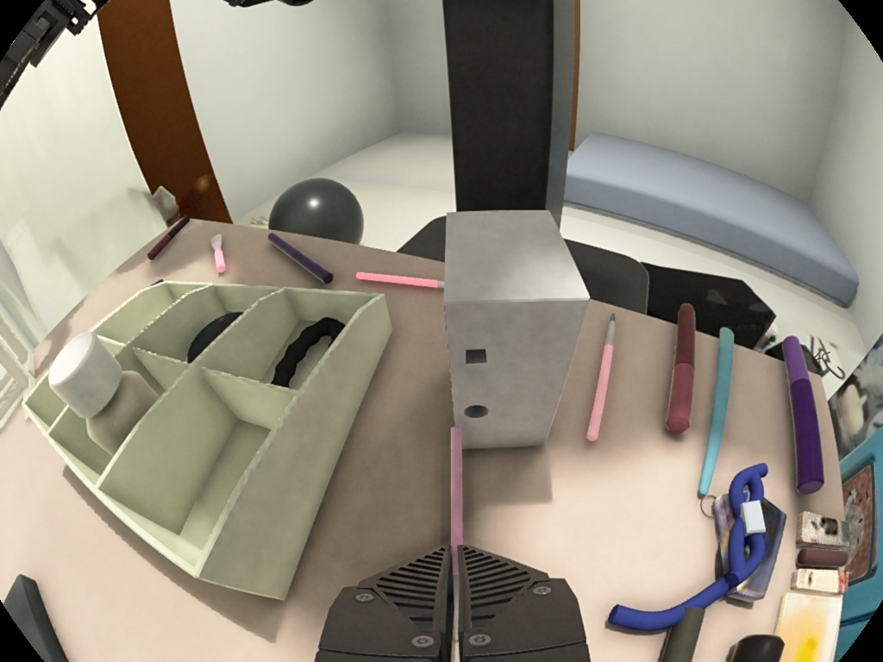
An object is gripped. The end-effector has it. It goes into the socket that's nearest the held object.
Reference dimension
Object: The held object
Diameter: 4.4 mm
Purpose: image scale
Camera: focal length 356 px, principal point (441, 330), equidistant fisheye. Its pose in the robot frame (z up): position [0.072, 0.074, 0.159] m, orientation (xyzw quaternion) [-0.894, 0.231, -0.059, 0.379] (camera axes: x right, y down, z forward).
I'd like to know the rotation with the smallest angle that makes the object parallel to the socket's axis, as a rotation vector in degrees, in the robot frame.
[-13, 7, 0]

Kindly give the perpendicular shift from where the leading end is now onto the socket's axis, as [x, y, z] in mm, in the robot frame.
[7.4, -4.1, 8.0]

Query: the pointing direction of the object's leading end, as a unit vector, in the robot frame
[0.46, 0.85, 0.25]

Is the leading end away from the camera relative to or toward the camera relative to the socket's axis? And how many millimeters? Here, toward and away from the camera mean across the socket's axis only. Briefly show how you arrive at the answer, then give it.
Leading end at (456, 426), socket at (476, 411)
Gap along the axis ≈ 2.4 mm
Pushed straight in, it lands at (456, 422)
Its miss has a component of 9.9 px away from the camera
Scale that way ≈ 1.22 px/mm
Offset = 9.9 / 1.22 = 8.1 mm
Final answer: away, 8.1 mm

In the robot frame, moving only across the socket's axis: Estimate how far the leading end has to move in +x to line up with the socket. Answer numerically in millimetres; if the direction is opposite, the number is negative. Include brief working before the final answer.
Move right ≈ 8.4 mm, along [0.88, -0.48, -0.01]
Move away from the camera ≈ -8.1 mm, along [-0.01, 0.00, -1.00]
x: 8.4 × 0.88 + -8.1 × -0.01 = 7.5 mm
Final answer: 7.5

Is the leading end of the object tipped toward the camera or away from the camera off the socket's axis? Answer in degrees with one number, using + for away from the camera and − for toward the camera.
-15

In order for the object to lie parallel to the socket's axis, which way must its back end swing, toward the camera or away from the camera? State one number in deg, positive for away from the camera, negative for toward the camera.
-15

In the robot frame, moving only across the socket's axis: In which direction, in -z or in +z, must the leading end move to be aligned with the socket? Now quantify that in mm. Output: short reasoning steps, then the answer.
Move right ≈ 8.4 mm, along [0.88, -0.48, -0.01]
Move away from the camera ≈ -8.1 mm, along [-0.01, 0.00, -1.00]
z: 8.4 × -0.01 + -8.1 × -1.0 = 8.0 mm
Final answer: +z, 8.0 mm

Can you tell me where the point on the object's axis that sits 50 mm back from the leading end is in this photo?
(457, 545)

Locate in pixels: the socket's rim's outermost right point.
(488, 411)

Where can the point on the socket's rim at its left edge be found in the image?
(463, 412)

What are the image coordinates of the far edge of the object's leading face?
(456, 428)
